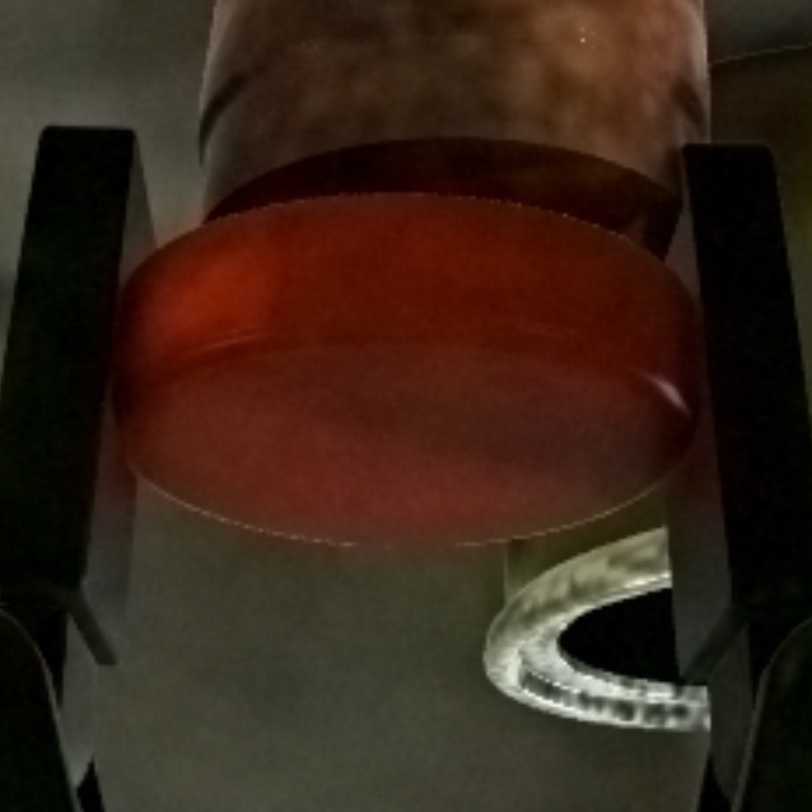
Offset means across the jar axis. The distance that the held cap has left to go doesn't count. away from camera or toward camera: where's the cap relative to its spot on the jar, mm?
toward camera, 3 mm

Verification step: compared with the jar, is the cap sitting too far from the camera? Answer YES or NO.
NO

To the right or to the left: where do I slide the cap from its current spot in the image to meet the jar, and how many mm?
To the right, 3 mm

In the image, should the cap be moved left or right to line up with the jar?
Right

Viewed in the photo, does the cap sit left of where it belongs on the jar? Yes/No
Yes
